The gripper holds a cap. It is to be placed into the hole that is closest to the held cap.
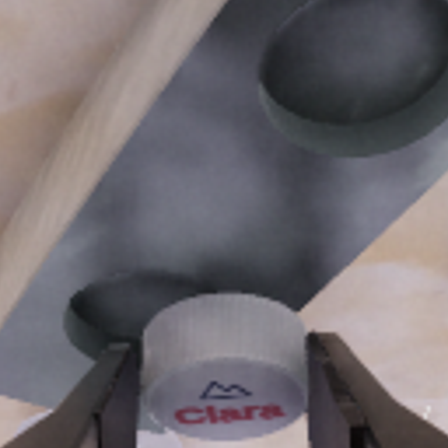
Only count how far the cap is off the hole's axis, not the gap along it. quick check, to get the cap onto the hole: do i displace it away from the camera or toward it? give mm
toward the camera, 2.2 mm
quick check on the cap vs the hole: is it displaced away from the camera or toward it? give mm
away from the camera, 2.2 mm
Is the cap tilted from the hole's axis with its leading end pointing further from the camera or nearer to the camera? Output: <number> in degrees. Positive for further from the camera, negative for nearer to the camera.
0
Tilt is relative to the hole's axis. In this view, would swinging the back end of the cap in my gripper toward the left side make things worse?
Yes
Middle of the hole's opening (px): (147, 324)
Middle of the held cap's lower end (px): (225, 344)
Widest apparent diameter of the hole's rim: 168 px
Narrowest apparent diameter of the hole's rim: 100 px
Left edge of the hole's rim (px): (63, 329)
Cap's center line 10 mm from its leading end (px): (227, 390)
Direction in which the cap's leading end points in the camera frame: [-0.02, -0.75, 0.66]
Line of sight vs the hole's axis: 54°
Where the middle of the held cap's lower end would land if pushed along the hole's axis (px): (224, 325)
